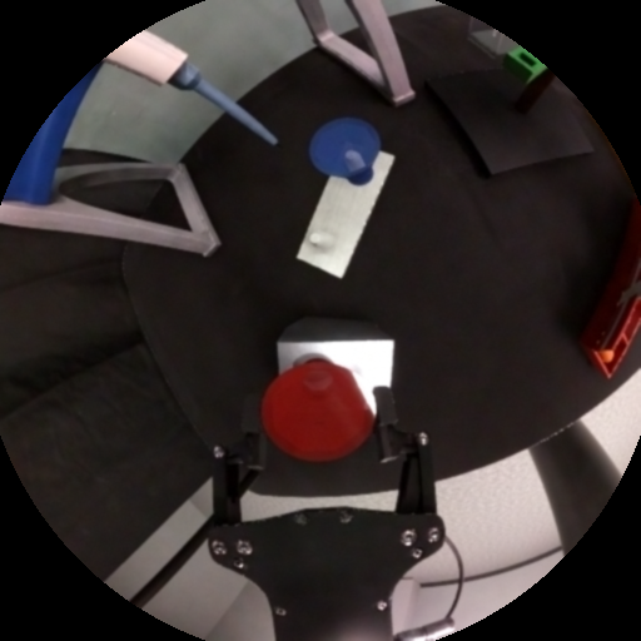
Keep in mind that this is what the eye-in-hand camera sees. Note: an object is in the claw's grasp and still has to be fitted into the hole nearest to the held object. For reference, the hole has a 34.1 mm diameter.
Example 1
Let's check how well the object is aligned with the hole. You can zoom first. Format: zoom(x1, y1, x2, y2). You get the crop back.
zoom(230, 320, 380, 470)
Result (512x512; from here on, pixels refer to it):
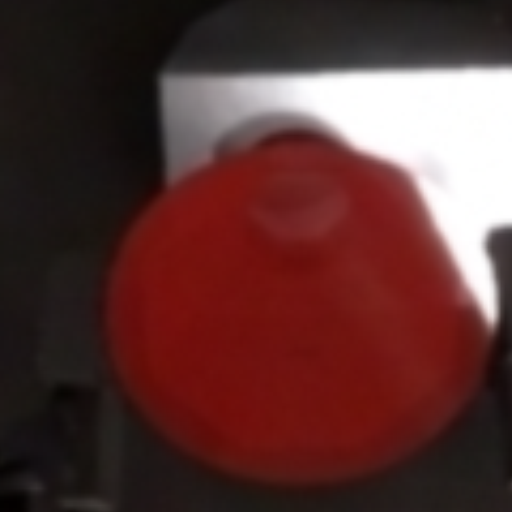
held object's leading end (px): [297, 192]
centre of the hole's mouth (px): [283, 190]
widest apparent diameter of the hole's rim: 167 px
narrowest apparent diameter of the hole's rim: 154 px
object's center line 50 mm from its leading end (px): [300, 299]
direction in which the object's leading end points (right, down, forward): [-0.02, -0.07, 1.00]
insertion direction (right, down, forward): [-0.03, -0.15, 0.99]
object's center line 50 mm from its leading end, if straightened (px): [303, 324]
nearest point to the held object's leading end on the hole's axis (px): [283, 192]
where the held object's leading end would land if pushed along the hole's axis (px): [297, 190]
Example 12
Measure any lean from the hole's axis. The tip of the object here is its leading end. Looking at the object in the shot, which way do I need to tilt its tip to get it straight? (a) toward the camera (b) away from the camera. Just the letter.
a
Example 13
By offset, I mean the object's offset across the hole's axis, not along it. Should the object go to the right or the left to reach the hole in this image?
The left
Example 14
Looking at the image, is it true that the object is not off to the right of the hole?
No
